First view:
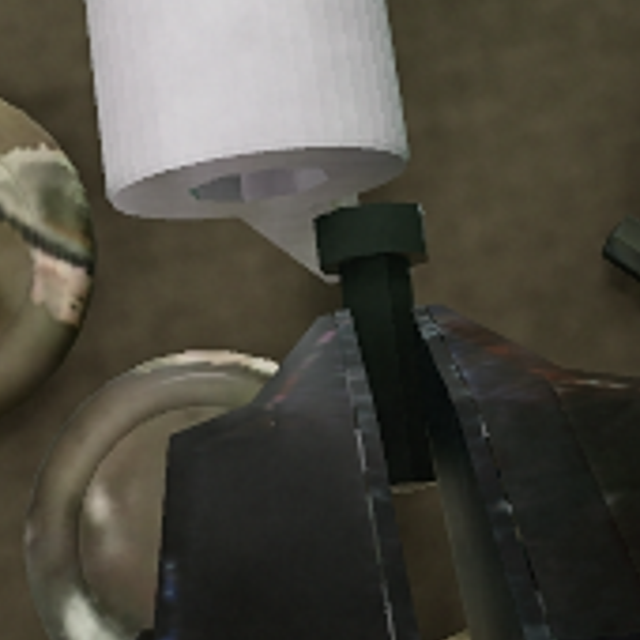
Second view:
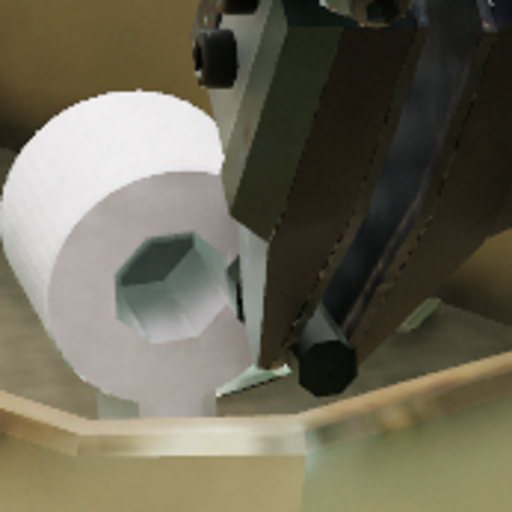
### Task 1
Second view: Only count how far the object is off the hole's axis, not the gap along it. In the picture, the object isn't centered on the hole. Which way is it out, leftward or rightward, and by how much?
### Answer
Rightward, 8.6 mm
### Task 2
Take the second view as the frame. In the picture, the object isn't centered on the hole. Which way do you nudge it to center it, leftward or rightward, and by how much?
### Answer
Leftward, 8.6 mm
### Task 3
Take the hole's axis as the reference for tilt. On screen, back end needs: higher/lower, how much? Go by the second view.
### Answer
Lower, 2°
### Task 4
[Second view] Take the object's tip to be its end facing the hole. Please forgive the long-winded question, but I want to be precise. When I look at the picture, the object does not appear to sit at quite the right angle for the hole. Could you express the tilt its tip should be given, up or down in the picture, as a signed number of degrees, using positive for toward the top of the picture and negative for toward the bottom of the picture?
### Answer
+2°
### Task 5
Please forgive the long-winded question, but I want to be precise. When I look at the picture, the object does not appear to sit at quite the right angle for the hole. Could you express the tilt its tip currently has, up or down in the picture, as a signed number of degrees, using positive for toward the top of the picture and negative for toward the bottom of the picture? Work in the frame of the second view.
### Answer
-2°
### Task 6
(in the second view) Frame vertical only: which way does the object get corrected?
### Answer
Toward the bottom
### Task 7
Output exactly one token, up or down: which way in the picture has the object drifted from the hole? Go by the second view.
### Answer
up
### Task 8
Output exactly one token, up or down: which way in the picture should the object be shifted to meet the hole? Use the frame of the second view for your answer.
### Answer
down
